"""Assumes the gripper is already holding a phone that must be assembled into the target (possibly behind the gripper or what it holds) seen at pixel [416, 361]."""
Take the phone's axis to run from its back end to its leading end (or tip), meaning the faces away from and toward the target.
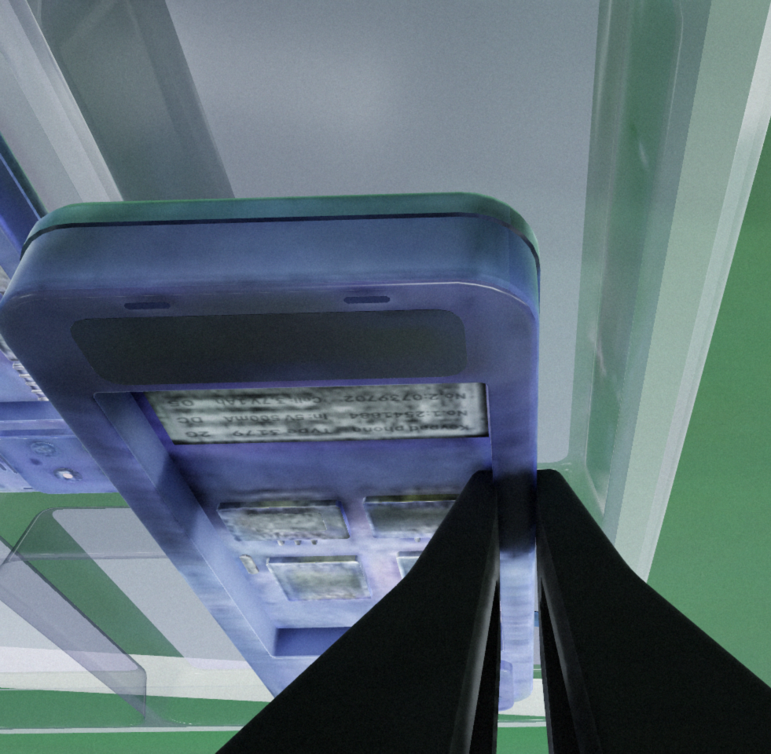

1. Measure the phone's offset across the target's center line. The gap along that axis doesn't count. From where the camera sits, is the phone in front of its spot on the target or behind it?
in front
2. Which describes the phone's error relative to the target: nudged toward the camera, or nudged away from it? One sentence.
It's nudged toward the camera.
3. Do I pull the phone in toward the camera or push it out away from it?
Push it out away from the camera, 5.0 mm.
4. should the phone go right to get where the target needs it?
yes
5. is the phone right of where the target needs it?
no
